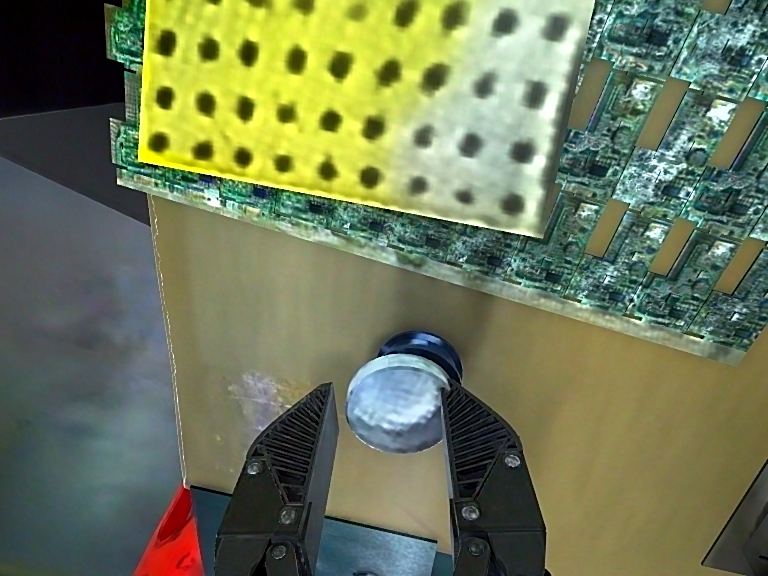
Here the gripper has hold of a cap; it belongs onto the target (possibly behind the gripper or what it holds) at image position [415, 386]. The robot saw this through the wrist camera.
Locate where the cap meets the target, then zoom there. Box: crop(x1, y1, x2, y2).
crop(300, 280, 500, 480)
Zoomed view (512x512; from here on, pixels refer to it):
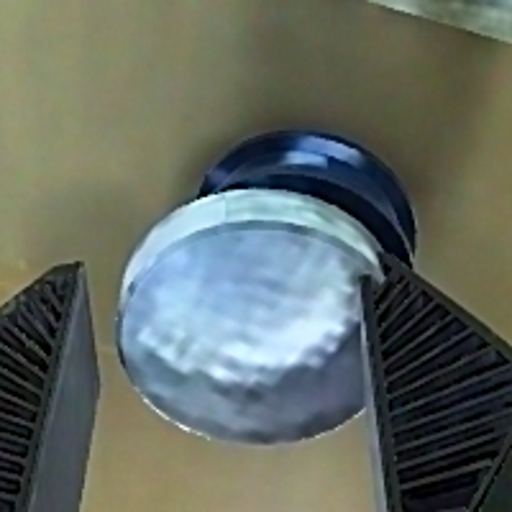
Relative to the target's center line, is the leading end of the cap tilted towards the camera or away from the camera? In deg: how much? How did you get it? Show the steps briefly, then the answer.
Leading end at [258, 304]
10 mm back along its center line: [259, 345]
If it were straight, that would be at [249, 344]
The difference has a component of 1.3 px towards the camera
At about 4.8 px/mm, that's 1.3 / 4.8 = 0.3 mm
Its back end leans asin(0.3 / 10) = 2° that way, so its leading end points away from the camera
Answer: 2 degrees away
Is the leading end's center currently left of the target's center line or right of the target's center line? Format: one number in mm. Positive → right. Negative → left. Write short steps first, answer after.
Leading end at [258, 304], target at [295, 272]
Gap along the axis ≈ 9.1 mm
Pushed straight on, it lands at [267, 270]
Its miss has a component of 28.3 px left
Scale that way ≈ 5.8 px/mm
Offset = 28.3 / 5.8 = 4.9 mm
Answer: -4.9
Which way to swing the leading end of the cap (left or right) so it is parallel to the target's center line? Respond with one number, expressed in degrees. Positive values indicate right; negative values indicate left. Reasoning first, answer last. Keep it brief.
Leading end at [258, 304]
10 mm back along its center line: [259, 345]
If it were straight, that would be at [249, 344]
The difference has a component of 10.2 px right
At about 6.29 px/mm, that's 10.2 / 6.29 = 1.6 mm
Its back end leans asin(1.6 / 10) = 9° that way, so its leading end points left
Answer: +9
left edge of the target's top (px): [180, 244]
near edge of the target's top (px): [317, 176]
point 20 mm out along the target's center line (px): [279, 351]
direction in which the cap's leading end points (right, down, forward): [0.02, -0.44, 0.90]
